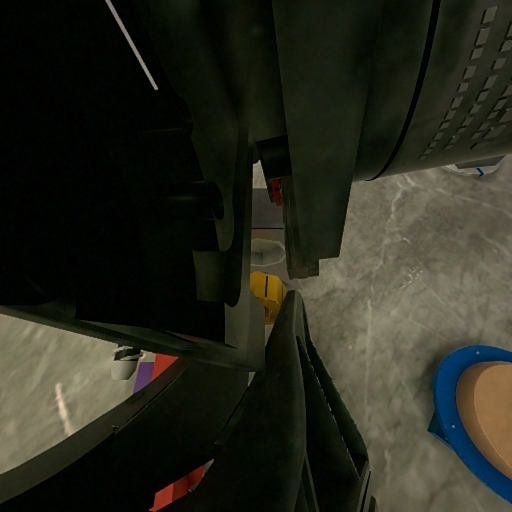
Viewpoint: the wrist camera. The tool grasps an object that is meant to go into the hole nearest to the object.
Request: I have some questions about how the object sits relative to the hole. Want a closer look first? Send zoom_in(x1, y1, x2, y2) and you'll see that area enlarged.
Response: zoom_in(220, 220, 320, 320)
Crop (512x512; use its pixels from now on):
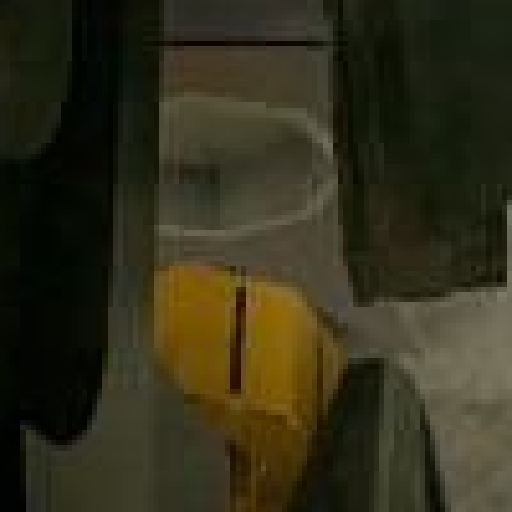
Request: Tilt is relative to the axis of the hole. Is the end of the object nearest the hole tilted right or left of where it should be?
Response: right
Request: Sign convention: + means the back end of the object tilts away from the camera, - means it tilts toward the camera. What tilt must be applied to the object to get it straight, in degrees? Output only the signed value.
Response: +15
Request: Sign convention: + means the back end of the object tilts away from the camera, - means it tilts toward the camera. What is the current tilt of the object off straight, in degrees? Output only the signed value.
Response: -15
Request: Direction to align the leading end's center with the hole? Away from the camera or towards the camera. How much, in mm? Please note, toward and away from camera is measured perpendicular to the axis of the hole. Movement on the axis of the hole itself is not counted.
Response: away, 0.1 mm
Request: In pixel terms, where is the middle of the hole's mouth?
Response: (206, 174)
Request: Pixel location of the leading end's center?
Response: (205, 345)
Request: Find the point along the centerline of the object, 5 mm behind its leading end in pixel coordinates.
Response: (202, 380)
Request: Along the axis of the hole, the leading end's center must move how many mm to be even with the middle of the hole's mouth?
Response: 23.8 mm
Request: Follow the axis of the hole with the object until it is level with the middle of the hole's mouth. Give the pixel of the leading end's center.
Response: (204, 174)
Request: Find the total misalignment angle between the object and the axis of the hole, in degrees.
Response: 16°
